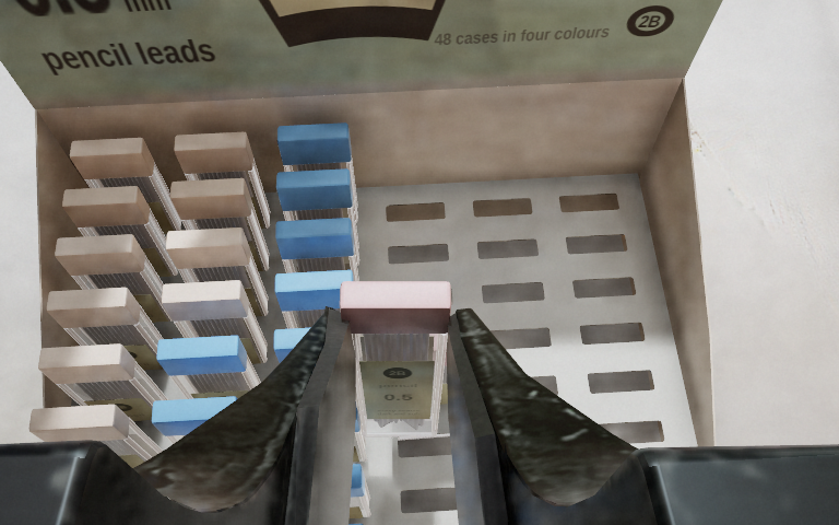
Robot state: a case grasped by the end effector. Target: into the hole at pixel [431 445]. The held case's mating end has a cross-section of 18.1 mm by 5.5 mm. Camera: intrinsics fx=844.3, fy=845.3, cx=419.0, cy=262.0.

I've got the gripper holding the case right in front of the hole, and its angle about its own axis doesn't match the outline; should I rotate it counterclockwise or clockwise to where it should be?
Rotate it 3° counterclockwise.
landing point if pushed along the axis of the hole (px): (400, 446)
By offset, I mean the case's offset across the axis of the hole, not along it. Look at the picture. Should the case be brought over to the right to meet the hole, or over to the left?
right
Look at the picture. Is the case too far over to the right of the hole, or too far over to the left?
left
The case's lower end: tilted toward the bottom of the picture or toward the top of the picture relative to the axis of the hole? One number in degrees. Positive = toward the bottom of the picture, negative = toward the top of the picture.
+1
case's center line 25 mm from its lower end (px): (398, 392)
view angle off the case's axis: 17 degrees
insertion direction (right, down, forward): [0.00, 0.45, 0.89]
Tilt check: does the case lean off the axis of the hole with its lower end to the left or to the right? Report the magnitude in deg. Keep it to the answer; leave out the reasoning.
1 degree left
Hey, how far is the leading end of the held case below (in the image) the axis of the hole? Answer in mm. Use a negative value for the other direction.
+0.4
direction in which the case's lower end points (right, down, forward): [-0.01, 0.47, 0.88]
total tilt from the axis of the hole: 1 degree
